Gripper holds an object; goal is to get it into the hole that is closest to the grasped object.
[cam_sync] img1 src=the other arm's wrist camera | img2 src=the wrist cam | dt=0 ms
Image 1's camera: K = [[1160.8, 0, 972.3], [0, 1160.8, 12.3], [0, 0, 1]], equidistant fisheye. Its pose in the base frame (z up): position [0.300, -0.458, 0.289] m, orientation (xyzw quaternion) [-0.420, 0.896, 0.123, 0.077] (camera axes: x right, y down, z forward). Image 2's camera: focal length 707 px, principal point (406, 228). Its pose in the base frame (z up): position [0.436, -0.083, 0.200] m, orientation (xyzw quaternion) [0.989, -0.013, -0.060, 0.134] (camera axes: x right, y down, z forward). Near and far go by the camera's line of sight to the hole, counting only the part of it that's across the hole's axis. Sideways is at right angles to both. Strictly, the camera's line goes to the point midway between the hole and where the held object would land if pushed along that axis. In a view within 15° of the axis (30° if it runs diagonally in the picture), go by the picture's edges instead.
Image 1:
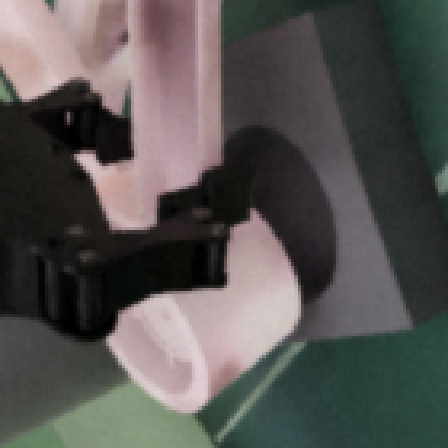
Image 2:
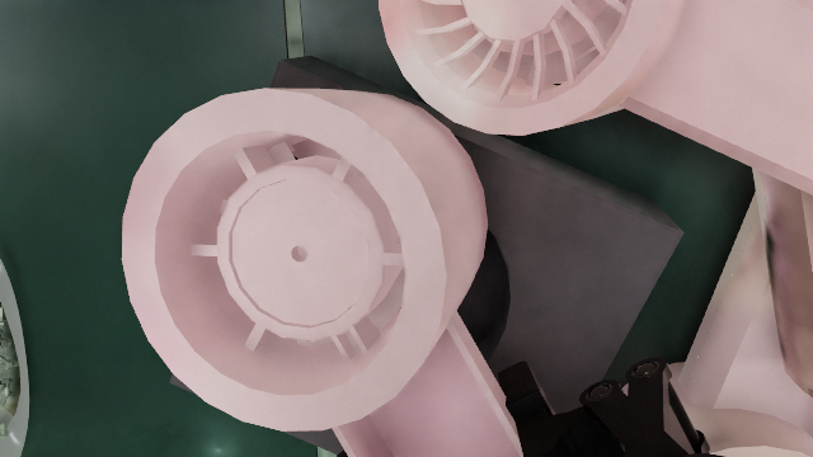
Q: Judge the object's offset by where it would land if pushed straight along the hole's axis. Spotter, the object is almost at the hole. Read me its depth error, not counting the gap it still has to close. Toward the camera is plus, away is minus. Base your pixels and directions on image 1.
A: -19.9 mm

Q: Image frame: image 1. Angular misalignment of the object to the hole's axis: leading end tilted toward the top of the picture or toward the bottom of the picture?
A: up

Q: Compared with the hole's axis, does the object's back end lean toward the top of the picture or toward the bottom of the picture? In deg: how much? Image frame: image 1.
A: 9° down

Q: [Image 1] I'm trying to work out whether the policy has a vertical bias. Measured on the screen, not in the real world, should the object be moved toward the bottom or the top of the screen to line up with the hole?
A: Top

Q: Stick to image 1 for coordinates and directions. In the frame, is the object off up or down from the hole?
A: down
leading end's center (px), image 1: (238, 263)
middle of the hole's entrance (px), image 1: (273, 216)
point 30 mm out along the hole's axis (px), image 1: (209, 242)
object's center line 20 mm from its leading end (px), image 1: (200, 291)
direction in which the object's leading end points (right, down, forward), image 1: [0.21, -0.31, 0.93]
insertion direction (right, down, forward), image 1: [0.24, -0.16, 0.96]
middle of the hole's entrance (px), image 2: (385, 294)
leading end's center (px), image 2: (361, 219)
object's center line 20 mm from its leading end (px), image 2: (331, 236)
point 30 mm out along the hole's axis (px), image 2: (365, 344)
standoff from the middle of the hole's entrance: 8.3 mm
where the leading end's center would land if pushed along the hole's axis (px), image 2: (367, 211)
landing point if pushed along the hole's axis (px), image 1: (254, 256)
